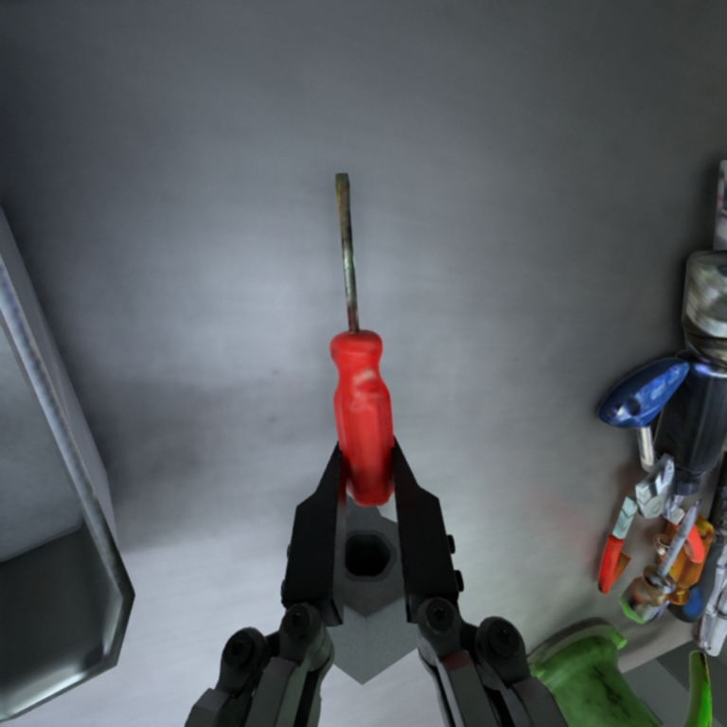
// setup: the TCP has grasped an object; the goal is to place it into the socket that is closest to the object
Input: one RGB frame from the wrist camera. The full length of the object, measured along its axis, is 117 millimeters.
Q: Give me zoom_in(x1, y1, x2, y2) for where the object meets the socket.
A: zoom_in(150, 260, 520, 630)
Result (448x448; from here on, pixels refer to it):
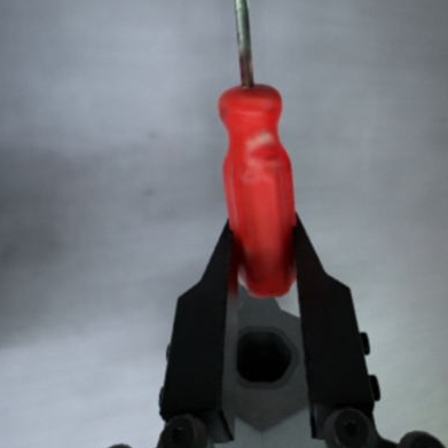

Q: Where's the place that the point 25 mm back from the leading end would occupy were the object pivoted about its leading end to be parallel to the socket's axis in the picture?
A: (273, 219)

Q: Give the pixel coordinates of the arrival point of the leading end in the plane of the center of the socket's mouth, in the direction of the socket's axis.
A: (266, 354)

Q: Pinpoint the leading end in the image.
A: (269, 284)

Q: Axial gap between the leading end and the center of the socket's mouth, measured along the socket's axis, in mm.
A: 30.8 mm

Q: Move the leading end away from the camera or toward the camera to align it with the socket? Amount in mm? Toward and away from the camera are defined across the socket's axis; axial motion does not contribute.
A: 0.6 mm toward

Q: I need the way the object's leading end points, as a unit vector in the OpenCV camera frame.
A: [0.10, 0.94, 0.32]

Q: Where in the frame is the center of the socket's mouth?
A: (261, 355)

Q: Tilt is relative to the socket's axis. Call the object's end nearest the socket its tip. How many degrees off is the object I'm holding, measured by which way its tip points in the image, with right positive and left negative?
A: 7.5°

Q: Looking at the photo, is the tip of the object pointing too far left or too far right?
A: It's pointing too far right.
